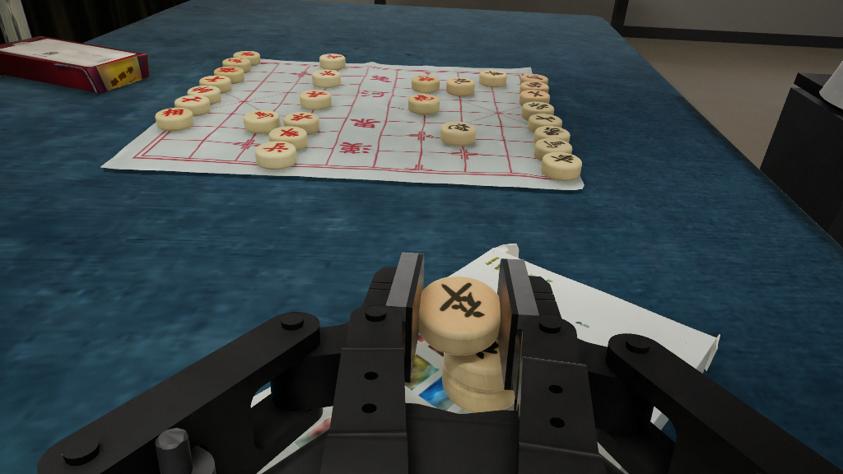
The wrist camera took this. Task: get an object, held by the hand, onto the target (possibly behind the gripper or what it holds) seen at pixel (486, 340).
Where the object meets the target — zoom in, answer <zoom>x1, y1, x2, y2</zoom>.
<zoom>290, 204, 560, 474</zoom>
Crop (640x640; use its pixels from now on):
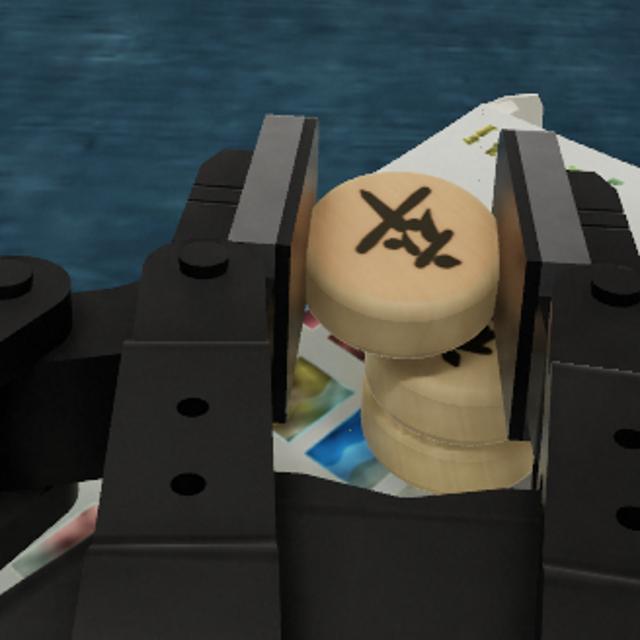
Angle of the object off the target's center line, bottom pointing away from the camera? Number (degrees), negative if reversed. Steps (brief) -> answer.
If it were straight, the object would be seen about 50° from end-on
It's seen about 44° from end-on
Its top leans 50 - 44 = 6° nearer to the camera, so its bottom points further from the camera
=> 6
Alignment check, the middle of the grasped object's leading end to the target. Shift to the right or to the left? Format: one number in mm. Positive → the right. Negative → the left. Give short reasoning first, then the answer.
Bottom at [399, 288], target at [466, 323]
Gap along the axis ≈ 4.8 mm
Pushed straight on, it lands at [397, 316]
Its miss has a component of 69.4 px to the left
Scale that way ≈ 7.74 px/mm
Offset = 69.4 / 7.74 = 9.0 mm
=> 9.0
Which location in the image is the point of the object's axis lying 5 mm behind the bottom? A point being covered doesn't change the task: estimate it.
[401, 260]
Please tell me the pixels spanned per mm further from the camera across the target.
5.2
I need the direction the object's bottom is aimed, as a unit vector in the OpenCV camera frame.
[-0.01, 0.79, 0.61]
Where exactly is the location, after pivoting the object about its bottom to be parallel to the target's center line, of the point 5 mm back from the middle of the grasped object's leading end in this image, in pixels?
[402, 257]
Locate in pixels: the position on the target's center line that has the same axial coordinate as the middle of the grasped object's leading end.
[469, 295]
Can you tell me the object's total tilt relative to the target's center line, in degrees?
6°
